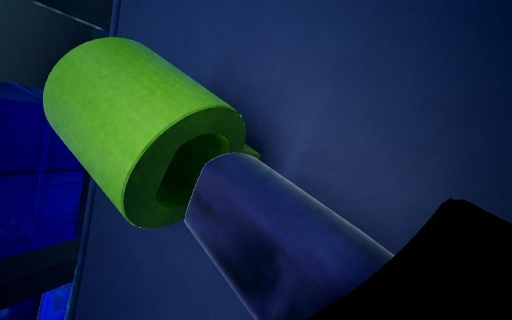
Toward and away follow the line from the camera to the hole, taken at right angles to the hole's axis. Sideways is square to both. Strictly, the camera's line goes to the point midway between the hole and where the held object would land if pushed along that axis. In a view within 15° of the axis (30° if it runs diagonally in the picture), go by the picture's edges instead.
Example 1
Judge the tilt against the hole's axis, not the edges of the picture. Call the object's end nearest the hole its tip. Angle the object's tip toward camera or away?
toward
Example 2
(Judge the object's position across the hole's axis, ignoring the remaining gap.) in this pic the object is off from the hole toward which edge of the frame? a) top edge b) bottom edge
a
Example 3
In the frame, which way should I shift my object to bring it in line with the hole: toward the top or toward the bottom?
bottom
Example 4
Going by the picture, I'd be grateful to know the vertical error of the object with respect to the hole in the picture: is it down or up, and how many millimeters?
Up, 2 mm
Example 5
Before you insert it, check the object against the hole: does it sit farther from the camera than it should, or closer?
Farther
